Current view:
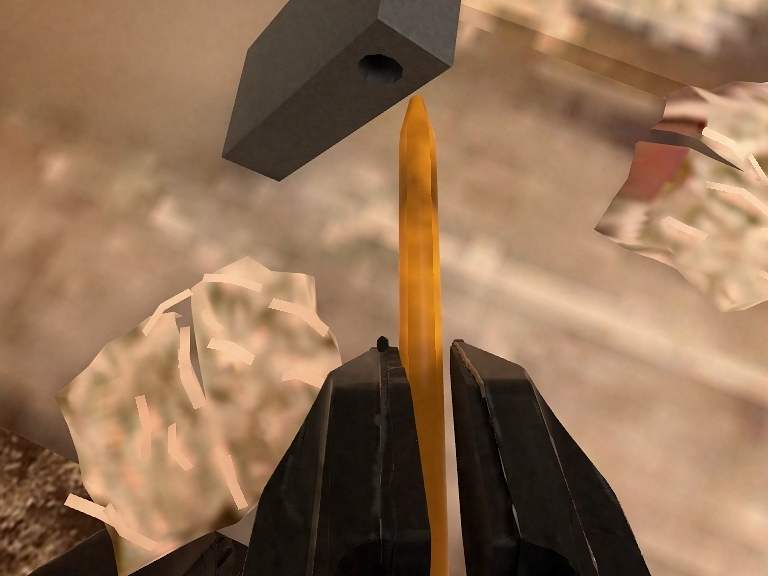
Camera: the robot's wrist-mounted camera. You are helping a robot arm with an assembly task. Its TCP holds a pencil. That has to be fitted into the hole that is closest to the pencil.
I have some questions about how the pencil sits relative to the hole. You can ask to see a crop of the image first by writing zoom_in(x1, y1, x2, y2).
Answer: zoom_in(290, 0, 500, 210)
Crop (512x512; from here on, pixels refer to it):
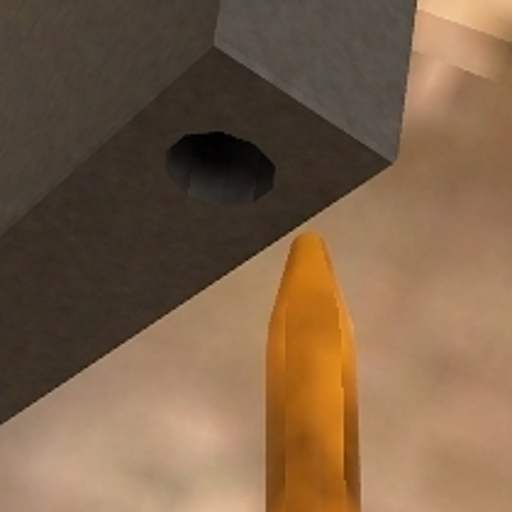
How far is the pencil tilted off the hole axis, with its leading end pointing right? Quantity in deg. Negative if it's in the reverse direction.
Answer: -7
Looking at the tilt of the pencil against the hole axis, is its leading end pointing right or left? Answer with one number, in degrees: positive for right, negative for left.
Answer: -7
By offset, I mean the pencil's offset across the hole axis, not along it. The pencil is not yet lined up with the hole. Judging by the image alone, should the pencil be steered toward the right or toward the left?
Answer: Toward the left
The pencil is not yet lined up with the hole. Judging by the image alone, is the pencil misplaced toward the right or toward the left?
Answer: Toward the right
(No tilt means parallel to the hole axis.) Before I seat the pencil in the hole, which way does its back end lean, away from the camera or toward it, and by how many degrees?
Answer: Toward the camera, by 4 degrees.
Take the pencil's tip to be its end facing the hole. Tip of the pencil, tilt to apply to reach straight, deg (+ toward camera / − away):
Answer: 4°
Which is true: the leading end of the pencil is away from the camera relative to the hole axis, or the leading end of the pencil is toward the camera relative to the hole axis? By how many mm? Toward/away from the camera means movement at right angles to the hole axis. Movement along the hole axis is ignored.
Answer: away, 0.4 mm
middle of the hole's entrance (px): [220, 170]
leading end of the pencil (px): [308, 237]
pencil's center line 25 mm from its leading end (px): [312, 490]
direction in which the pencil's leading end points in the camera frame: [0.01, -0.94, 0.34]
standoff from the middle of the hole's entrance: 5.1 mm
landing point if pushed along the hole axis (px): [315, 188]
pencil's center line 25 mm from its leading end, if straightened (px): [271, 495]
